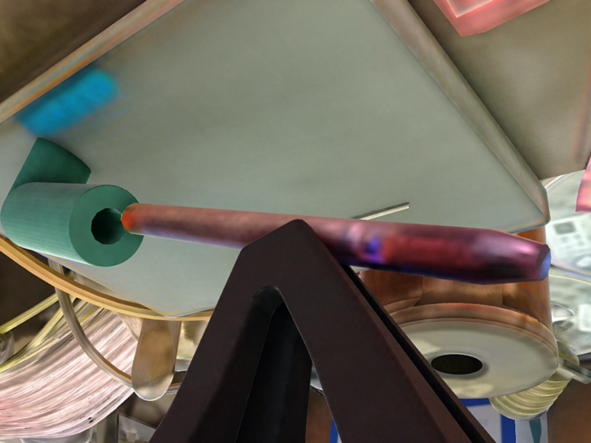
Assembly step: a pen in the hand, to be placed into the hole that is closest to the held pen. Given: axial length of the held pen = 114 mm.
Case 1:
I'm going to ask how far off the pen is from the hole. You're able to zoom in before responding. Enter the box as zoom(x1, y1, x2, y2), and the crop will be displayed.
zoom(70, 160, 200, 290)
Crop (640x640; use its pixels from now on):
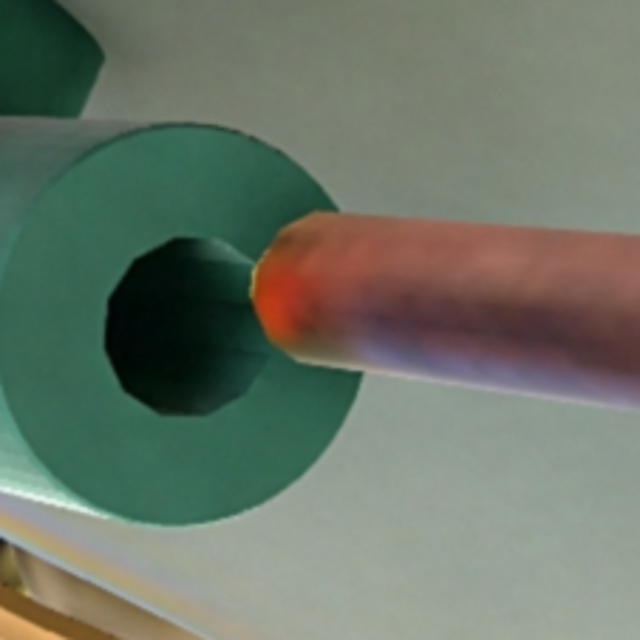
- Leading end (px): (294, 284)
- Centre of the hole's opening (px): (191, 327)
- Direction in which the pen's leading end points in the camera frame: [-0.70, -0.06, 0.71]
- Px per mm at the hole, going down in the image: 17.9
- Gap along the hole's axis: 0.004 m
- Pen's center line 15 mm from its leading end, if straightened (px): (434, 301)
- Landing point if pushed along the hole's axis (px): (259, 280)
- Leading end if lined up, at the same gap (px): (225, 331)
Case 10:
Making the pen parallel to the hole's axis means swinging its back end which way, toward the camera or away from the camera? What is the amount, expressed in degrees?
1° toward
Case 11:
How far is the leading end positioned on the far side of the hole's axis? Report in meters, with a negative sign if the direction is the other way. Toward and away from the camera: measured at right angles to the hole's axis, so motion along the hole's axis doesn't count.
0.004
